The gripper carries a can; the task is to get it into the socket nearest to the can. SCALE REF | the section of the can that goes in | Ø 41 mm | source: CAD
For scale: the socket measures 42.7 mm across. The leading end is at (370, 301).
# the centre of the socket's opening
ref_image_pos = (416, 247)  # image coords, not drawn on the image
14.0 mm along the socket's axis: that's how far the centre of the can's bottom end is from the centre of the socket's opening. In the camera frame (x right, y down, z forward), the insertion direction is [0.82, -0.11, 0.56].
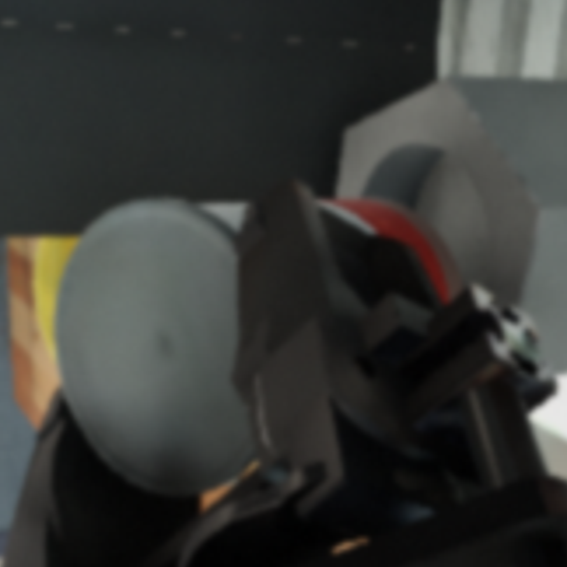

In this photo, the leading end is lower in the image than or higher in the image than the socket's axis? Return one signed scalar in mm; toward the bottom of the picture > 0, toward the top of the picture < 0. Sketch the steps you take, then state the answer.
Leading end at (370, 301), socket at (416, 247)
Gap along the axis ≈ 14.0 mm
Pushed straight in, it lands at (424, 294)
Its miss has a component of 47.6 px toward the bottom of the picture
Scale that way ≈ 4.83 px/mm
Offset = 47.6 / 4.83 = 9.9 mm
So: +9.9

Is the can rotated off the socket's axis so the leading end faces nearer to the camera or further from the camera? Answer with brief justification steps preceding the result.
If it were straight, the can would be seen about 53° from end-on
It's seen about 30° from end-on
Its back end leans 53 - 30 = 23° nearer to the camera, so its leading end points further from the camera
So: further

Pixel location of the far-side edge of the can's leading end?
(286, 311)

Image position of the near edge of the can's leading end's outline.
(464, 291)

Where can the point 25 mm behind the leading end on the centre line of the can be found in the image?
(299, 317)

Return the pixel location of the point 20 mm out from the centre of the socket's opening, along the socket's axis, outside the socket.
(338, 255)

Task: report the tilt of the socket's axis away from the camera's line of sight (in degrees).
50 degrees
